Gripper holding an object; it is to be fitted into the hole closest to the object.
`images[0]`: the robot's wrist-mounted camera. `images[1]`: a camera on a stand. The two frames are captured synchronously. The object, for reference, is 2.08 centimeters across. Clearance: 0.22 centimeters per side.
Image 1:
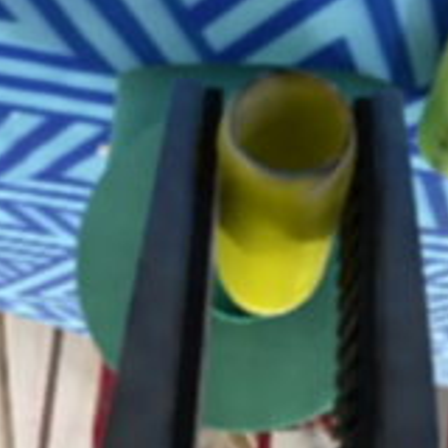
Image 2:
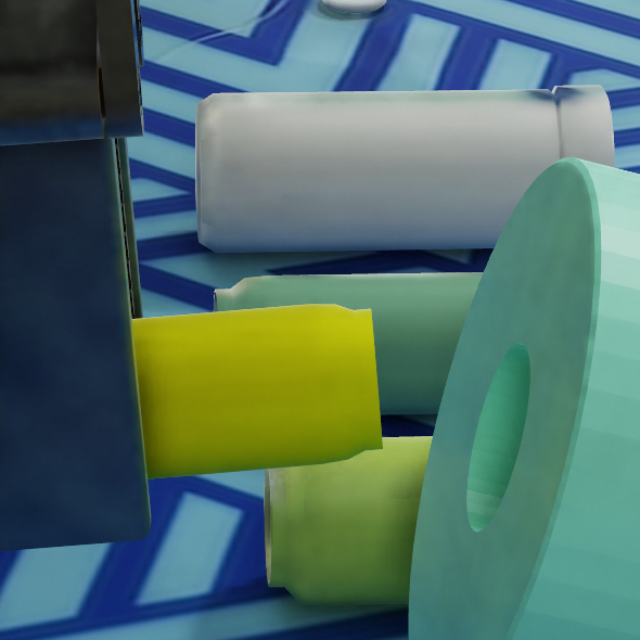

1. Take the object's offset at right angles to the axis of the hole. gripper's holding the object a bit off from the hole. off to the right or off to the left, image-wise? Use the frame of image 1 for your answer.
to the right
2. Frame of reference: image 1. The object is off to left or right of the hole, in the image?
Right
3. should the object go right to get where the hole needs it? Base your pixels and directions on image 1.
no
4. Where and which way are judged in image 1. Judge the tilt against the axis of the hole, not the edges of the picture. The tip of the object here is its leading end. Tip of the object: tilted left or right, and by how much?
Left by 3°
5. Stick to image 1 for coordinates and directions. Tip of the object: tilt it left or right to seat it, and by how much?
Right by 3°
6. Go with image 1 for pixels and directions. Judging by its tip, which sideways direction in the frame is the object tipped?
Left
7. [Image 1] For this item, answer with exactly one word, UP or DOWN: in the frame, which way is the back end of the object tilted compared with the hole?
UP
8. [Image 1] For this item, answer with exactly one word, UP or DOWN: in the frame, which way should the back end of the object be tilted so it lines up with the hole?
DOWN
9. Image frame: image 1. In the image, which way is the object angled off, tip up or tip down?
Tip down
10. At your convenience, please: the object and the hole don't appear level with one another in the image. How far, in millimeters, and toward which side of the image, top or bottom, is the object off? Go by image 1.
Toward the bottom, 2 mm
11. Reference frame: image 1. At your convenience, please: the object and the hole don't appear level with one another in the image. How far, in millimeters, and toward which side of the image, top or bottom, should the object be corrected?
Toward the top, 2 mm
